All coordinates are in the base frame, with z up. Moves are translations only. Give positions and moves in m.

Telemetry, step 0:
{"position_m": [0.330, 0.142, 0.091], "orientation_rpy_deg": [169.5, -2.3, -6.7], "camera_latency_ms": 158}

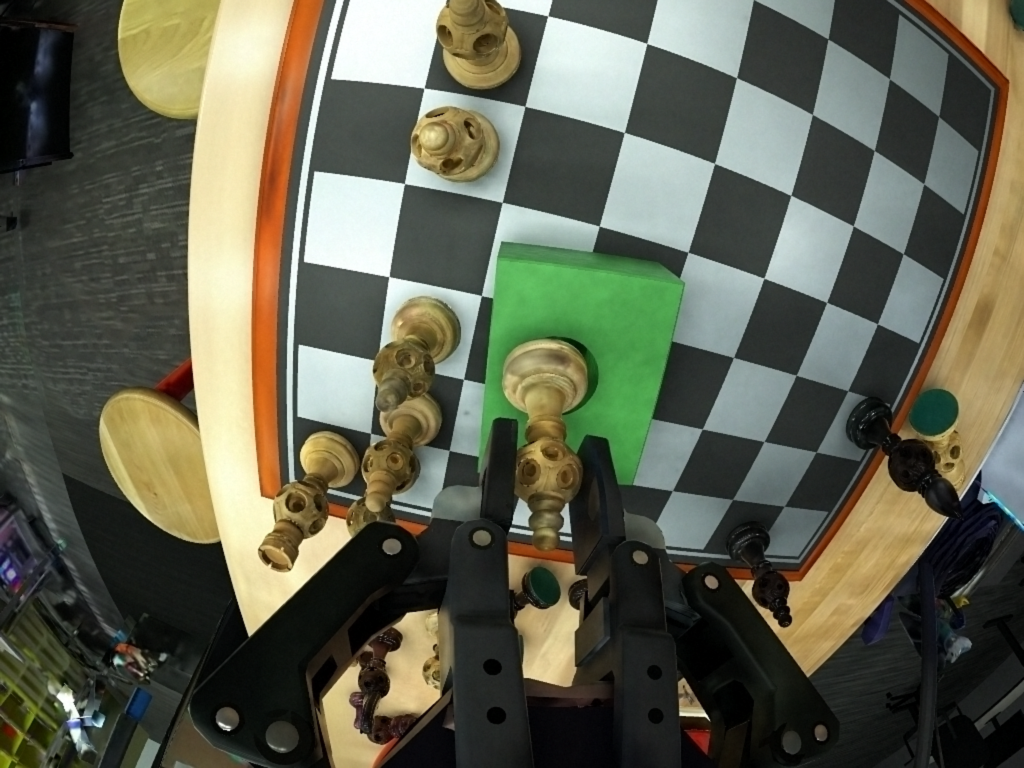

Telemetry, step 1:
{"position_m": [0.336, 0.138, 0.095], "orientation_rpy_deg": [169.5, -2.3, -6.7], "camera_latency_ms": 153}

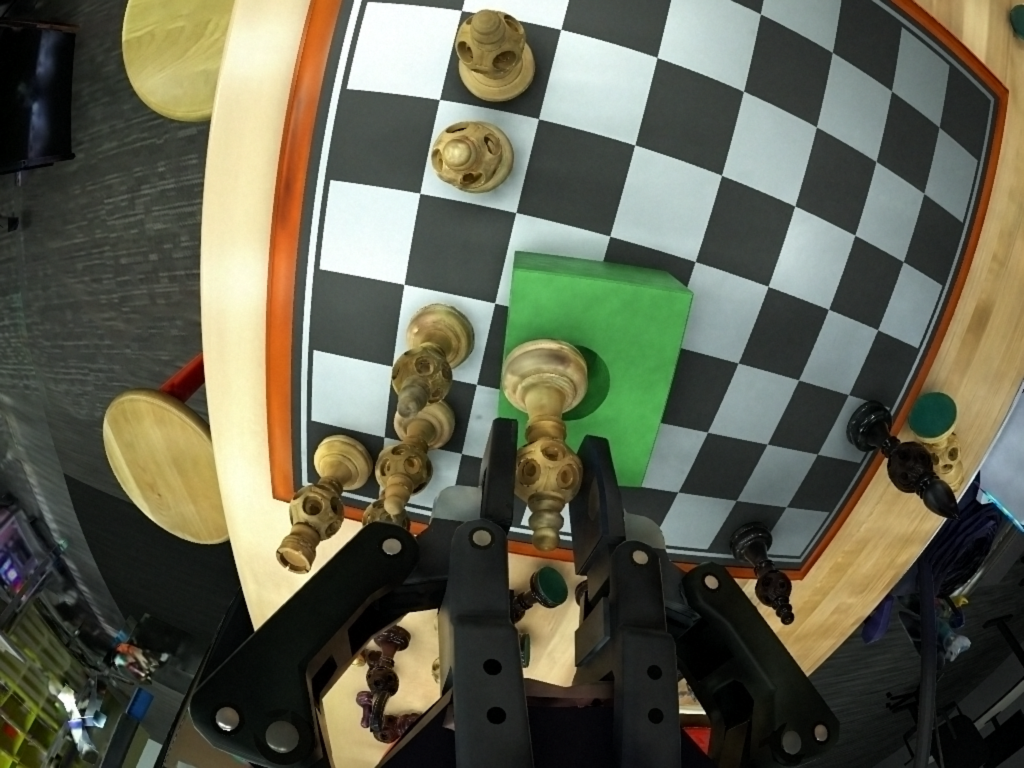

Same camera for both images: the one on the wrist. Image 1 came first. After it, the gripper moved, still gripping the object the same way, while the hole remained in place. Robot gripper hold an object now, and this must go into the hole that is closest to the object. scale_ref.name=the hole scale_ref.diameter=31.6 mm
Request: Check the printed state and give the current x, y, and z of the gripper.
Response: [0.336, 0.138, 0.095]
